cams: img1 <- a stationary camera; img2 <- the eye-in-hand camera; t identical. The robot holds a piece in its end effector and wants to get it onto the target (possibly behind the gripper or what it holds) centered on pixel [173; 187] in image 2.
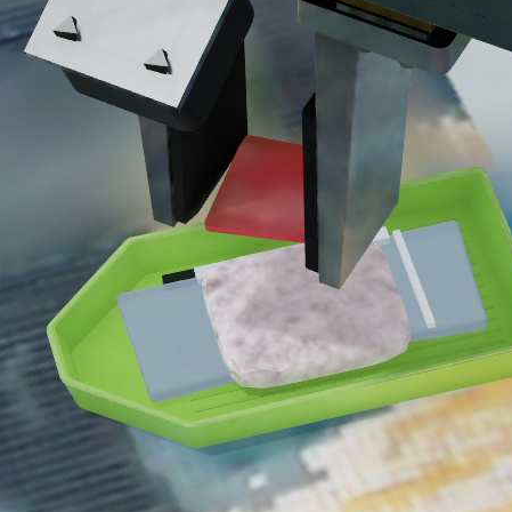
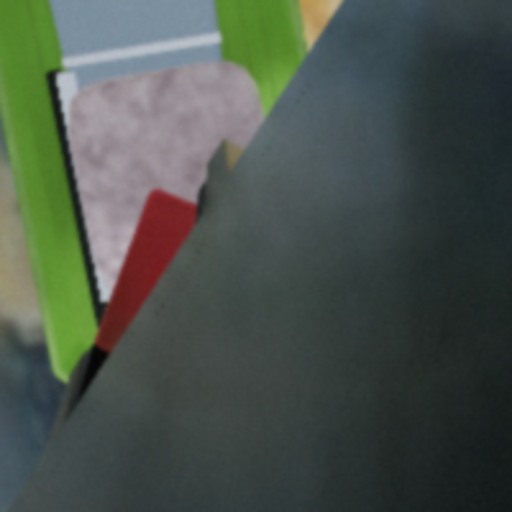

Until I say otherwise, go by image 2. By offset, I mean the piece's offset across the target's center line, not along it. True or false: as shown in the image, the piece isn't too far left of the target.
True
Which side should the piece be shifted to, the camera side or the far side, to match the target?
The camera side, 1.9 mm.
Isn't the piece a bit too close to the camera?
No
